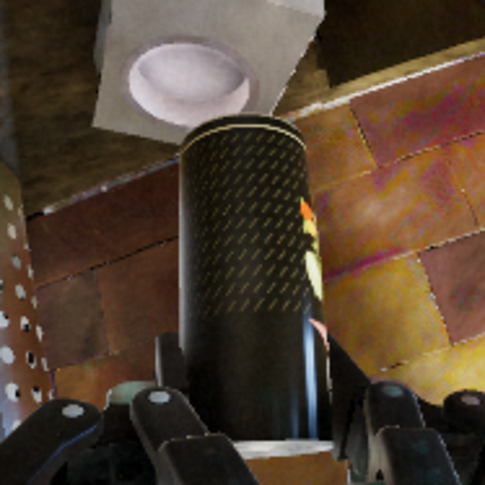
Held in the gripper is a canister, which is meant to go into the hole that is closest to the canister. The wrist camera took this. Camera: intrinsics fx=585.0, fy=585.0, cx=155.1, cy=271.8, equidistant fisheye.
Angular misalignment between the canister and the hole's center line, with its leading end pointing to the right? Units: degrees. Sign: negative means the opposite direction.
-7
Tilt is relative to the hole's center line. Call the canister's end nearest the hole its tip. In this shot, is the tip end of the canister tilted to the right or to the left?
It's tilted to the left.
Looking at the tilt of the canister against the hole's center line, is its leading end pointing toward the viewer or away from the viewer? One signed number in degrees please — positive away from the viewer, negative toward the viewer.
-4
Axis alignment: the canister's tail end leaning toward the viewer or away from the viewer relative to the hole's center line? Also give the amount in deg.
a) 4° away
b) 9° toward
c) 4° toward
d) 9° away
a
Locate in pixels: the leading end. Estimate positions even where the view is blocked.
x=242, y=149
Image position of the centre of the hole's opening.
x=188, y=87
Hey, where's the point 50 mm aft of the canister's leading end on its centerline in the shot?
x=253, y=301
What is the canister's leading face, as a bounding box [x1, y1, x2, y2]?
[179, 111, 305, 181]
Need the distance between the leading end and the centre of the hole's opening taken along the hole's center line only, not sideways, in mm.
23 mm
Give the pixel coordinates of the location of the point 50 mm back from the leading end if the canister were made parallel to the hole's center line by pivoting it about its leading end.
x=232, y=296
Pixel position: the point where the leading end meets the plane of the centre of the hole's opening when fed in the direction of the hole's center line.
x=245, y=95
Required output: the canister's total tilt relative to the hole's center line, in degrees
8°
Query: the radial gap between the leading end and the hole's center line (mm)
19 mm
